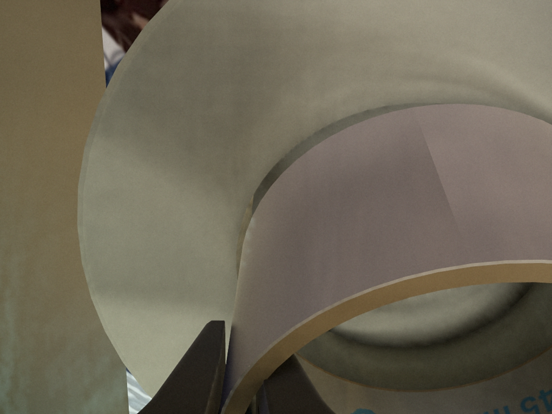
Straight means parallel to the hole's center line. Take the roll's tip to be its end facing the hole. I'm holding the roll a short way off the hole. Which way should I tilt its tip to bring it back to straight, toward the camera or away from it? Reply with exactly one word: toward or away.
away

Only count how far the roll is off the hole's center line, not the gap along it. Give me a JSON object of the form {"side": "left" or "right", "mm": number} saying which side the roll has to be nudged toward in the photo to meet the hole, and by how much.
{"side": "left", "mm": 4}

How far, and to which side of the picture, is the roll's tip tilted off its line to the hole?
2° to the left

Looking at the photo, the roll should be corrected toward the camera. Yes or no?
No
